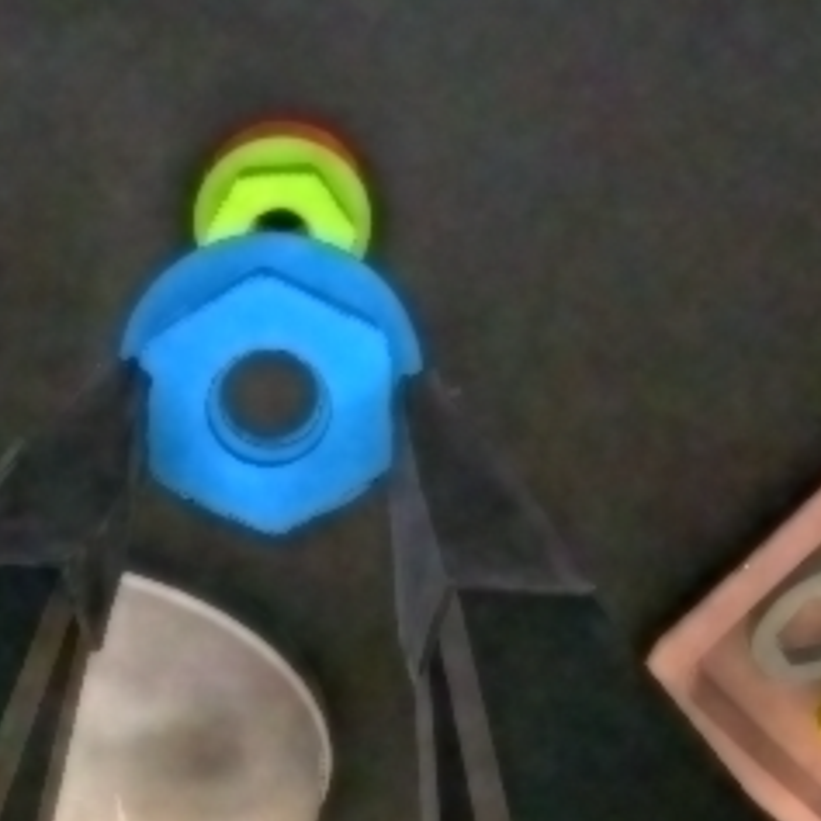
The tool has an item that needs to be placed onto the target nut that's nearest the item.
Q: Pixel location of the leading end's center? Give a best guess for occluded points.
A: (269, 379)
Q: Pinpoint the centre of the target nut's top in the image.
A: (280, 241)
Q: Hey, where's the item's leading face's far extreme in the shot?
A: (255, 517)
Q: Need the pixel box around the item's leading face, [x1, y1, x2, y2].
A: [120, 231, 420, 517]
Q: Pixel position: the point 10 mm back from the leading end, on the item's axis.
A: (268, 401)
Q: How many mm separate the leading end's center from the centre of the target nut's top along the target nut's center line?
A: 73.8 mm
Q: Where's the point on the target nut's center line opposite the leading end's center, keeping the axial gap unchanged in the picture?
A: (260, 425)
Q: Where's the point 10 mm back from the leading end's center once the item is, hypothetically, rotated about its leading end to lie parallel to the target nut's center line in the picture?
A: (265, 418)
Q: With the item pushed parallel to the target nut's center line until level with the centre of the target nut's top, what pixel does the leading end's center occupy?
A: (286, 210)
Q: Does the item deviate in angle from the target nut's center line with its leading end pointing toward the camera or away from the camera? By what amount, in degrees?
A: away, 11°
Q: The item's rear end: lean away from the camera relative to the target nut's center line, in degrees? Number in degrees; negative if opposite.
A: -11
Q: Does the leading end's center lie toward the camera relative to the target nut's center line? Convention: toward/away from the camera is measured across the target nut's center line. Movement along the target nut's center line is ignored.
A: yes
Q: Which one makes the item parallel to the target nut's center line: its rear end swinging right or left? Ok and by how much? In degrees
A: left, 1°
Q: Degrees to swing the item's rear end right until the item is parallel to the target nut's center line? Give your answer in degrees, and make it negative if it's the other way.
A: -1
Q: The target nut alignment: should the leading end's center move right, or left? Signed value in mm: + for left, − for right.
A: 0.5
